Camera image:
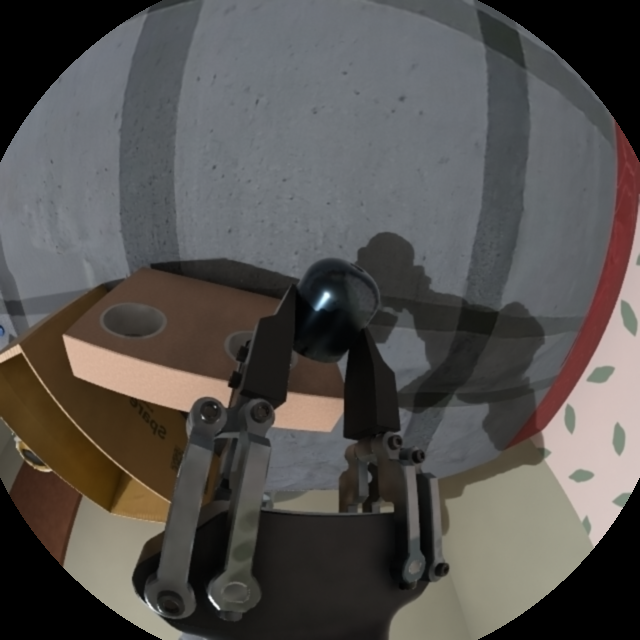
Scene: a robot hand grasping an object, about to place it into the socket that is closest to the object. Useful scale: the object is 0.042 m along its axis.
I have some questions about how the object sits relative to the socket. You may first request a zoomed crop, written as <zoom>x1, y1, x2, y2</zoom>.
<zoom>170, 240, 420, 490</zoom>
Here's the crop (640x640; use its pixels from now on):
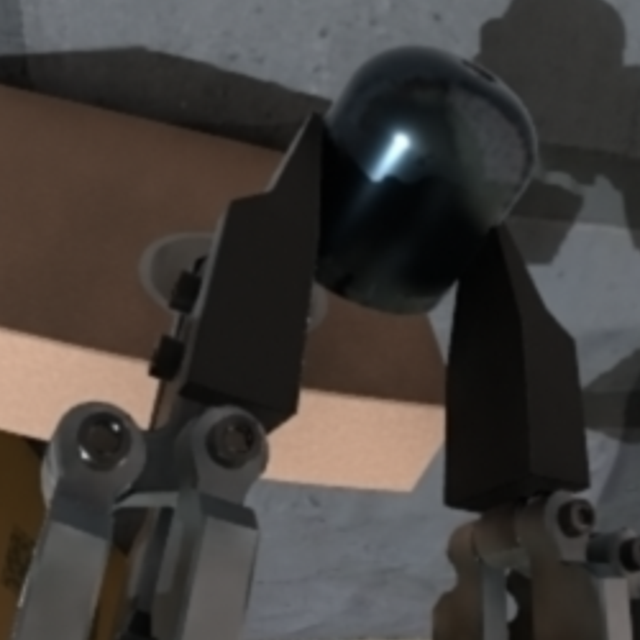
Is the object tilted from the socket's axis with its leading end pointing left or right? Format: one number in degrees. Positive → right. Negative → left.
-10.0
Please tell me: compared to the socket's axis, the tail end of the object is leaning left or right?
Right
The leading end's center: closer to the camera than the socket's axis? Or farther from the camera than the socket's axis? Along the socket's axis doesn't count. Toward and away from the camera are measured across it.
Closer
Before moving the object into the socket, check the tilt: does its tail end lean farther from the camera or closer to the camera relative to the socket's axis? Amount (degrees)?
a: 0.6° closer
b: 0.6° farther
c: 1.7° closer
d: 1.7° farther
c
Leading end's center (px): (358, 253)
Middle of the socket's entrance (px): (234, 281)
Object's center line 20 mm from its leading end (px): (412, 171)
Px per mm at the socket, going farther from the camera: 2.7
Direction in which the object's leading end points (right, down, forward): [-0.50, 0.76, 0.43]
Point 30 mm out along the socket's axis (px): (269, 161)
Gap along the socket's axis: 22 mm
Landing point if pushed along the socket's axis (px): (325, 336)
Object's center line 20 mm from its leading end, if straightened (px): (395, 162)
